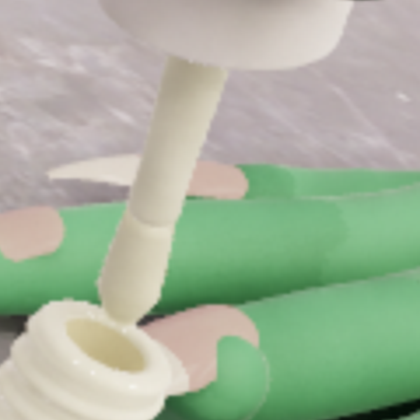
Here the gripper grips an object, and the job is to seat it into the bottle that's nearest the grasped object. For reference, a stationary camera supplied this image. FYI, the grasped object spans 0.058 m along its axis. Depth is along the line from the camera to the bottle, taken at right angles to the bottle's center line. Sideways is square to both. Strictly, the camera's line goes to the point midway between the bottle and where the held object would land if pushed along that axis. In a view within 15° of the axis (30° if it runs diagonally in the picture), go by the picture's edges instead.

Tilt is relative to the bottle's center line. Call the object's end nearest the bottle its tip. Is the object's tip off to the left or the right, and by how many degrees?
The right, 13°
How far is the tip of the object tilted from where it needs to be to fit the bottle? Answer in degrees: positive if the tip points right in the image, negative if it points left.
+13°
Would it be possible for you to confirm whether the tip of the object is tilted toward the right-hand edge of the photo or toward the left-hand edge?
It is tilted toward the right-hand edge.
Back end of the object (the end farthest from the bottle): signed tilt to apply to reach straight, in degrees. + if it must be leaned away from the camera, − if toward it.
12°
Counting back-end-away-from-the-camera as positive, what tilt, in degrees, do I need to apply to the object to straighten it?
12 degrees
